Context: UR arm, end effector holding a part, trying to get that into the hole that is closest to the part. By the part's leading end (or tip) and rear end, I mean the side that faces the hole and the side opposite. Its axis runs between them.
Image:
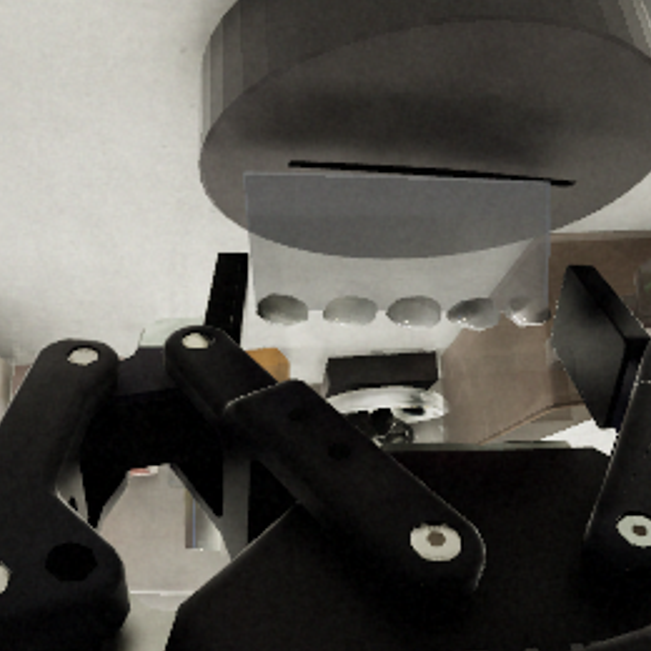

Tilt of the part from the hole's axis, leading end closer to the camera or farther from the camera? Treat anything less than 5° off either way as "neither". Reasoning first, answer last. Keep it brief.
If it were straight, the part would be seen about 63° from end-on
It's seen about 71° from end-on
Its rear end leans 71 - 63 = 8° farther from the camera, so its leading end points closer to the camera
So: closer
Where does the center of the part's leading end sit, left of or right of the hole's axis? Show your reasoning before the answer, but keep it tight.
Leading end at [407, 176], hole at [444, 172]
Gap along the axis ≈ 3.8 mm
Pushed straight in, it lands at [405, 161]
Its miss has a component of 36.6 px left
Scale that way ≈ 4.18 px/mm
Offset = 36.6 / 4.18 = 8.8 mm
So: left
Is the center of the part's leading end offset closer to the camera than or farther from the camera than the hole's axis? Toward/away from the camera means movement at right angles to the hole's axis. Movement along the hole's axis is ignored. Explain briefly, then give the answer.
Leading end at [407, 176], hole at [444, 172]
Gap along the axis ≈ 3.8 mm
Pushed straight in, it lands at [405, 161]
Its miss has a component of 16.6 px closer to the camera
Scale that way ≈ 1.93 px/mm
Offset = 16.6 / 1.93 = 8.6 mm
So: closer
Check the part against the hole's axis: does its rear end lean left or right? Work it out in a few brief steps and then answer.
Leading end at [407, 176]
30 mm back along its center line: [417, 305]
If it were straight, that would be at [422, 300]
The difference has a component of 5.6 px left
At about 4.57 px/mm, that's 5.6 / 4.57 = 1.2 mm
Its rear end leans asin(1.2 / 30) = 2° that way, so its leading end points right
So: left
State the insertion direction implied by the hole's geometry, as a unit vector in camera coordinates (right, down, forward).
[-0.03, -0.93, 0.37]
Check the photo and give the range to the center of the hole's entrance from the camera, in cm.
17.9 cm
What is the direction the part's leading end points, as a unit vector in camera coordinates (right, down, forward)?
[-0.02, -0.97, 0.23]
